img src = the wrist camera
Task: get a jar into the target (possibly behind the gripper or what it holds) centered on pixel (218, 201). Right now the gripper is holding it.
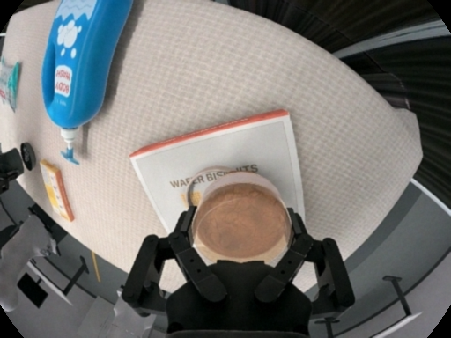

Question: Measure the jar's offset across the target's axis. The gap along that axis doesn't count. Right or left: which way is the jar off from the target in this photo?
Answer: It's off to the right.

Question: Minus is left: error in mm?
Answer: 25 mm

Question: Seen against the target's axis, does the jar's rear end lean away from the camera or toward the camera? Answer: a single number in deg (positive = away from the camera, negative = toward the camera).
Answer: -7

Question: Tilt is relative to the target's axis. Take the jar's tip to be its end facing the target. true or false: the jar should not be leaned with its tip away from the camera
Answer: true

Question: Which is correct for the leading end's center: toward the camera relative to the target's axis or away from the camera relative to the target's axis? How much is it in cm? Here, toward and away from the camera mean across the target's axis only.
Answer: toward, 1.0 cm

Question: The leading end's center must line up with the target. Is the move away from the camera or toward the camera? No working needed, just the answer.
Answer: away

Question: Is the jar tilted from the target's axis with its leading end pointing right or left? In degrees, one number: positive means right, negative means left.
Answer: -2
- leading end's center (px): (240, 202)
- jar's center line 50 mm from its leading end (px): (241, 230)
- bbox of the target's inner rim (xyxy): [187, 172, 251, 225]
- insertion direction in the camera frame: [0.12, -0.41, 0.91]
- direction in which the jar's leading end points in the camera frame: [0.07, -0.31, 0.95]
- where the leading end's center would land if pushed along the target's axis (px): (241, 198)
